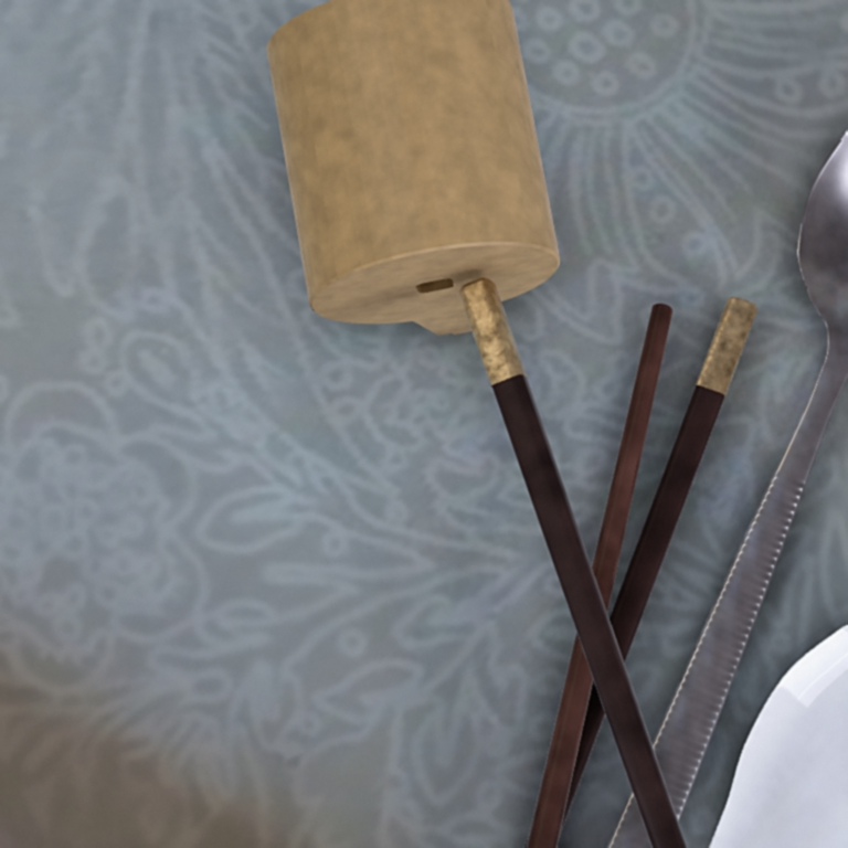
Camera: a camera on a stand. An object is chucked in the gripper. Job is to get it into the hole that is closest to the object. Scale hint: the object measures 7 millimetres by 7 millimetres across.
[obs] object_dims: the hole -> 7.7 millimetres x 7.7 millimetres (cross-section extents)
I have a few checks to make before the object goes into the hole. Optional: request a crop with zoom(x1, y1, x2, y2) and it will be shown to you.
zoom(340, 200, 570, 430)
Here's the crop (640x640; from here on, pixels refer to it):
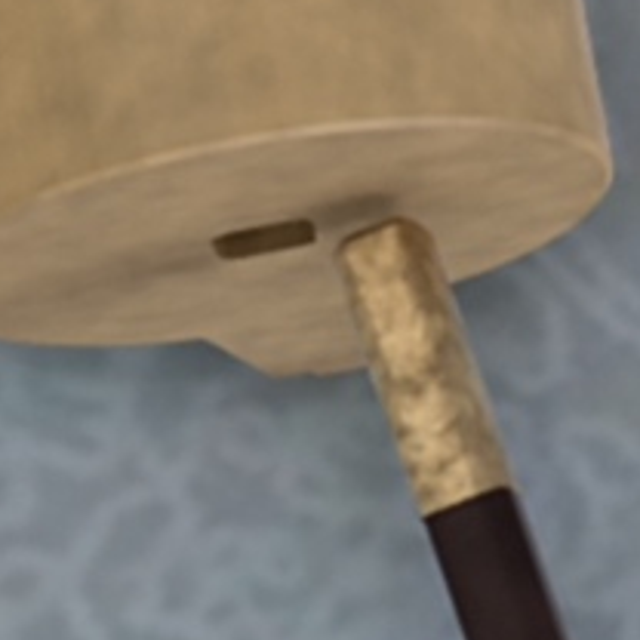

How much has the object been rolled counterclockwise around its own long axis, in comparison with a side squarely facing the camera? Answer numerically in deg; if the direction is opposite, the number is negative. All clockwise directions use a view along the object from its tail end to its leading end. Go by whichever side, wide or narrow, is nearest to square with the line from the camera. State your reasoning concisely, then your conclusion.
Across its leading end, its midline runs from [333, 251] to [421, 216]
Square to the camera, that would run from [332, 249] to [422, 218]
So it's rolled about 10° counterclockwise
So: 10

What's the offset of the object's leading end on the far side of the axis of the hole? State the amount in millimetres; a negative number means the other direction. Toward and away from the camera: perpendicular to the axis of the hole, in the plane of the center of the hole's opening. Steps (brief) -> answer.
Leading end at [377, 233], hole at [265, 239]
Gap along the axis ≈ 2.5 mm
Pushed straight in, it lands at [371, 201]
Its miss has a component of 18.5 px to the near side
Scale that way ≈ 3.61 px/mm
Offset = 18.5 / 3.61 = 5.1 mm
So: -5.1

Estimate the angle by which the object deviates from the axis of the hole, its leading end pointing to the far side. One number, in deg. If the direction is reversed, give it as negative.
1

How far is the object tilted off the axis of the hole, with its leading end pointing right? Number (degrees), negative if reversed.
-8

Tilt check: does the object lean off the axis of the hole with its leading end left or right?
Left

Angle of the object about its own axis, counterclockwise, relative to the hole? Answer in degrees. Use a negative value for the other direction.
8

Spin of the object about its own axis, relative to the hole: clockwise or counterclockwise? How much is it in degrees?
8° counterclockwise
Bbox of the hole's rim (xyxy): [207, 216, 323, 262]
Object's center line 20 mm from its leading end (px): [463, 483]
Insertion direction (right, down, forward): [-0.17, -0.96, 0.22]
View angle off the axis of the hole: 75°
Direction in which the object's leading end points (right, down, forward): [-0.31, -0.92, 0.24]
